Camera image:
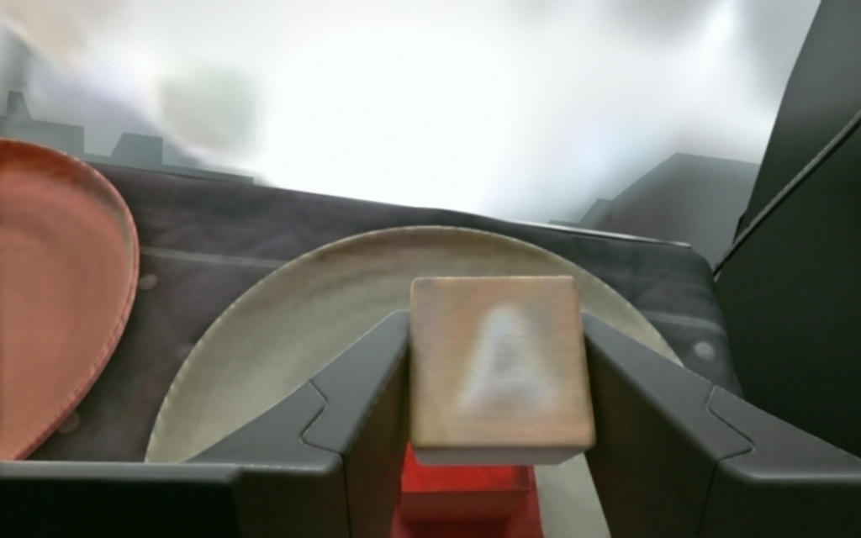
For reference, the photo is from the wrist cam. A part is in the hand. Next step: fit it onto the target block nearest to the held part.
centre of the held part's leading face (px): [486, 393]
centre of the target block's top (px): [462, 427]
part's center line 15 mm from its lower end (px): [491, 376]
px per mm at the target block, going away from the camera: 3.9
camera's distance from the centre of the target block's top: 14.0 cm
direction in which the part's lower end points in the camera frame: [0.02, 0.42, 0.91]
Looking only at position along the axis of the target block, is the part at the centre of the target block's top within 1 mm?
no
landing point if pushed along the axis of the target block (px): [473, 431]
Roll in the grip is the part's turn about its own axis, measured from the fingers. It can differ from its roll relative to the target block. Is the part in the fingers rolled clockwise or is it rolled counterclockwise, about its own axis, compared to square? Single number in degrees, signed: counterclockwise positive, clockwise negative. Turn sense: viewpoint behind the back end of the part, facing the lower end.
1
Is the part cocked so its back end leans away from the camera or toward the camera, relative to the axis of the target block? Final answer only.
toward
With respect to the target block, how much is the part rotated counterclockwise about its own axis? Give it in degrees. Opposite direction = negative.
-1
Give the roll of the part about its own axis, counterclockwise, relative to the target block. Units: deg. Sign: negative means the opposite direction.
-1
